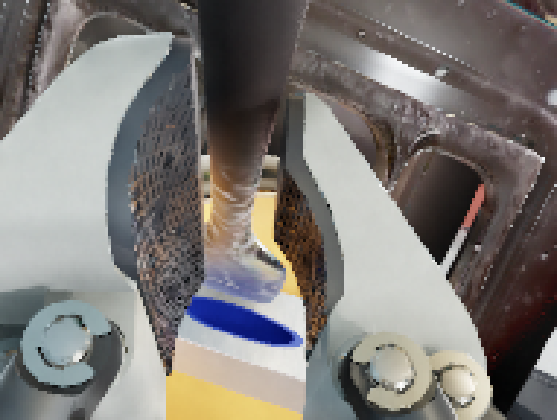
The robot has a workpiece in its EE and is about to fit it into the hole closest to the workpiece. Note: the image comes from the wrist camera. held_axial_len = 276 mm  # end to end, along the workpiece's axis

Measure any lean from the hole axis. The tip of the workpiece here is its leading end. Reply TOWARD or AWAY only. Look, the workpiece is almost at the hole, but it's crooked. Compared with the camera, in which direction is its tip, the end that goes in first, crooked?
AWAY
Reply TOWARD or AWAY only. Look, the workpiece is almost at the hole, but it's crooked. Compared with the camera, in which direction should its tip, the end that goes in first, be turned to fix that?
TOWARD
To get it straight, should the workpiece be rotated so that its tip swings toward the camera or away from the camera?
Toward the camera
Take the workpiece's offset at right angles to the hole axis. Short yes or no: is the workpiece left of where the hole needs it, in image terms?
Yes
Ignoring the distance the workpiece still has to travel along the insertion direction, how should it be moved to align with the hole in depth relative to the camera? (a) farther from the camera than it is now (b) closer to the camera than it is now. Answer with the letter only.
b
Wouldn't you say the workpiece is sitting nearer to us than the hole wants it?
No
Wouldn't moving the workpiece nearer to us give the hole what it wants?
Yes
